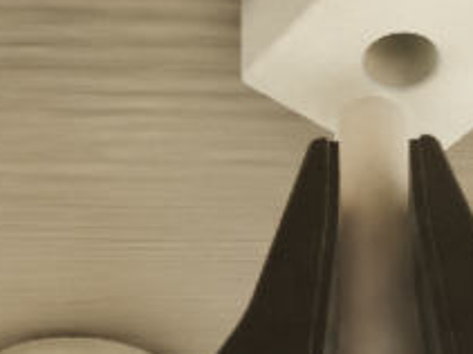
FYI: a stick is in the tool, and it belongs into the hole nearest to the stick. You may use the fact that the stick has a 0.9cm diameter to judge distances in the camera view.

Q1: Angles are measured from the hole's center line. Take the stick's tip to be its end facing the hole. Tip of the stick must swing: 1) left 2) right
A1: 1
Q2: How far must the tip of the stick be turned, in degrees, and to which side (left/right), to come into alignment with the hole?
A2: 2 degrees, left
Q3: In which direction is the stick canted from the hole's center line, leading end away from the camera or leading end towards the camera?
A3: away
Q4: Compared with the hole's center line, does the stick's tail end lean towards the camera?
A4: yes
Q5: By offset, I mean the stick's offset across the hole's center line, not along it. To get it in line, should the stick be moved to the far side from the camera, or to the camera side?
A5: To the camera side, 4.1 mm.
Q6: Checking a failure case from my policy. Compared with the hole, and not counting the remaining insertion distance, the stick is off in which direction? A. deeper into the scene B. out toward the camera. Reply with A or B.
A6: A
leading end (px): (371, 126)
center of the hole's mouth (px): (401, 64)
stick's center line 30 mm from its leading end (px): (377, 287)
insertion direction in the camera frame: [-0.06, -0.69, 0.72]
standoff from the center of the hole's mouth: 5.8 mm
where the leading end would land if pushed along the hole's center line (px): (368, 93)
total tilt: 13°
